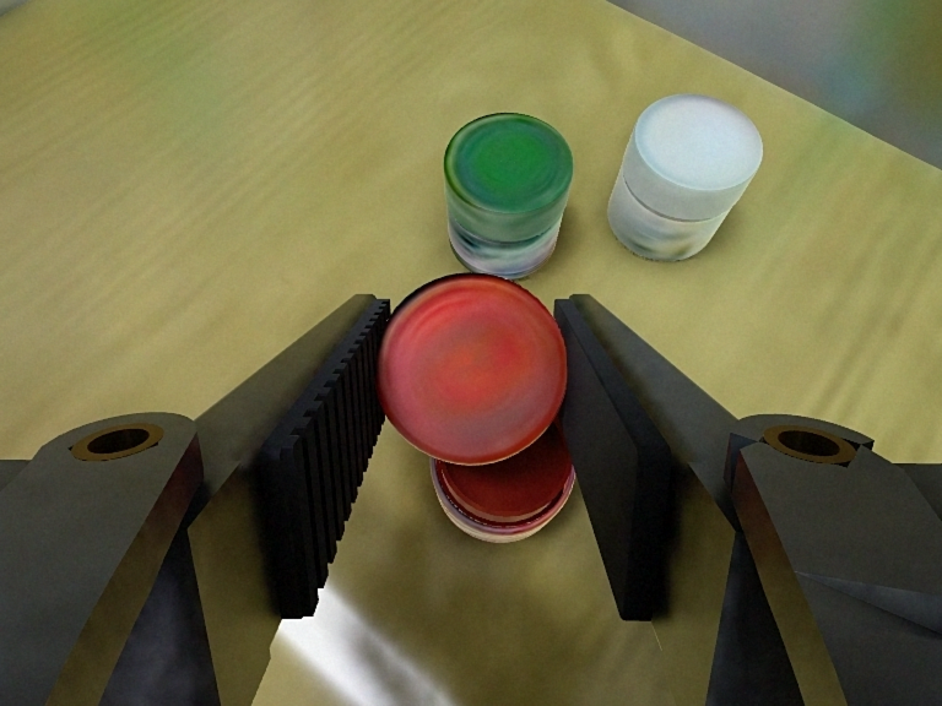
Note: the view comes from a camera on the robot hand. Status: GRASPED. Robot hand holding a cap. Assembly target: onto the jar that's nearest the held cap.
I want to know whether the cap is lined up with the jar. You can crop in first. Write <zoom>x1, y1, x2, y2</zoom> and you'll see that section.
<zoom>280, 230, 610, 560</zoom>
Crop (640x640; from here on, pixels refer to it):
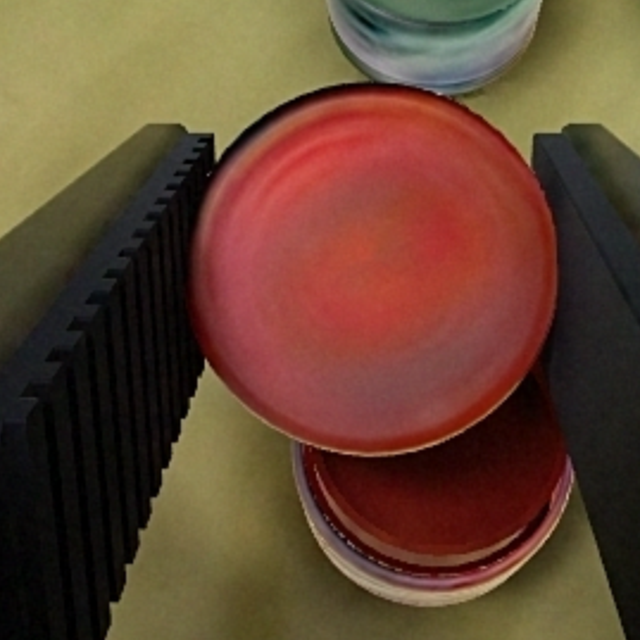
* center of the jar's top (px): x=438, y=420
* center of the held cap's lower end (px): x=372, y=280
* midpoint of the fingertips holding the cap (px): x=373, y=226
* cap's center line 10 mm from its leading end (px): x=370, y=263
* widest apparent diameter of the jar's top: 264 px
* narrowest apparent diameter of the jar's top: 253 px
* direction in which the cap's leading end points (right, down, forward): [0.02, 0.18, 0.98]
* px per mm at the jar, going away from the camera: 9.2
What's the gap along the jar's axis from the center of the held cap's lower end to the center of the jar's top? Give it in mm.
Can't tell exactly from nearly end-on: roughly 9 to 22 mm. A side view would settle it.
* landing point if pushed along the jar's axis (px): x=372, y=329
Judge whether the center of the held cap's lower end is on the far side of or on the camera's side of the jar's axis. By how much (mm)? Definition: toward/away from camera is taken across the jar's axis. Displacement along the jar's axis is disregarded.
9.4 mm to the far side
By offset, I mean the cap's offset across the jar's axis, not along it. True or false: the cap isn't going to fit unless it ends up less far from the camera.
True
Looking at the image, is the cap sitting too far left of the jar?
Yes
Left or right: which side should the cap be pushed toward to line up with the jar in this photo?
right
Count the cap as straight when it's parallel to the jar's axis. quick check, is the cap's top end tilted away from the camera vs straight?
no
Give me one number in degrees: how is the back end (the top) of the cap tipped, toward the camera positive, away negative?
+13°
